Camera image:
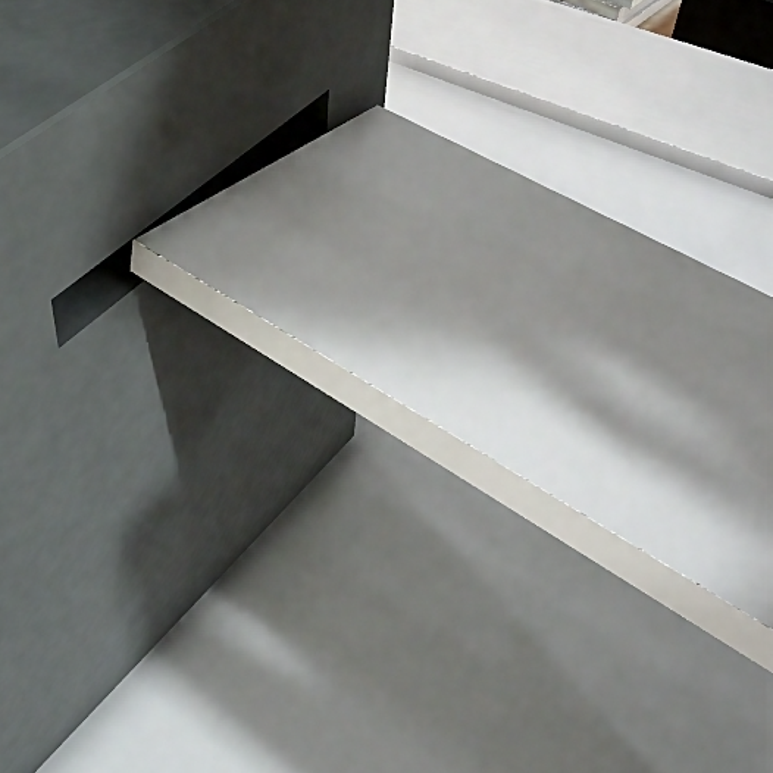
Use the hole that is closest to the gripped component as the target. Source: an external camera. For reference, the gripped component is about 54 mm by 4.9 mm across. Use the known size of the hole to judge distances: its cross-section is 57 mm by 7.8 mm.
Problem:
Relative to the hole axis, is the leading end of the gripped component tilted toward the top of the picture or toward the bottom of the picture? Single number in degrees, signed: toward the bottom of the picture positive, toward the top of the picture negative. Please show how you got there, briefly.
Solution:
Leading end at (265, 180)
50 mm back along its center line: (589, 357)
If it were straight, that would be at (603, 327)
The difference has a component of 32.4 px toward the bottom of the picture
At about 8.49 px/mm, that's 32.4 / 8.49 = 3.8 mm
Its rear end leans asin(3.8 / 50) = 4° that way, so its leading end points toward the top of the picture
So: -4
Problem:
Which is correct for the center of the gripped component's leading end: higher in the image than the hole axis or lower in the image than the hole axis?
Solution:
higher
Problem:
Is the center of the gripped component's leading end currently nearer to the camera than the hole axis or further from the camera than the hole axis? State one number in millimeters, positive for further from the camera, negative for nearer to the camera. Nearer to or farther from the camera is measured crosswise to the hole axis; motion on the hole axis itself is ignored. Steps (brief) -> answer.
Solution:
Leading end at (265, 180), hole at (204, 208)
Gap along the axis ≈ 1.0 mm
Pushed straight in, it lands at (259, 177)
Its miss has a component of 37.4 px further from the camera
Scale that way ≈ 3.71 px/mm
Offset = 37.4 / 3.71 = 10.1 mm
So: +10.1
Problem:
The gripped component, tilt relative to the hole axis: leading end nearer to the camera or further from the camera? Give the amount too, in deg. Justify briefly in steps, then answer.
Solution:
Leading end at (265, 180)
50 mm back along its center line: (589, 357)
If it were straight, that would be at (603, 327)
The difference has a component of 1.6 px further from the camera
At about 1.77 px/mm, that's 1.6 / 1.77 = 0.9 mm
Its rear end leans asin(0.9 / 50) = 1° that way, so its leading end points nearer to the camera
So: nearer, 1°
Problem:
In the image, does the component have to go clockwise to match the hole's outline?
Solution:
No.
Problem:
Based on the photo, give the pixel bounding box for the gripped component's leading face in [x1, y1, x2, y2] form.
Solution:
[130, 104, 377, 271]
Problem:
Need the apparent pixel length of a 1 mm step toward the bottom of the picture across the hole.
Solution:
7.7
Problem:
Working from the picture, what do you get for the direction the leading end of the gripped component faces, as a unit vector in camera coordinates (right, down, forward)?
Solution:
[-0.76, -0.50, 0.42]
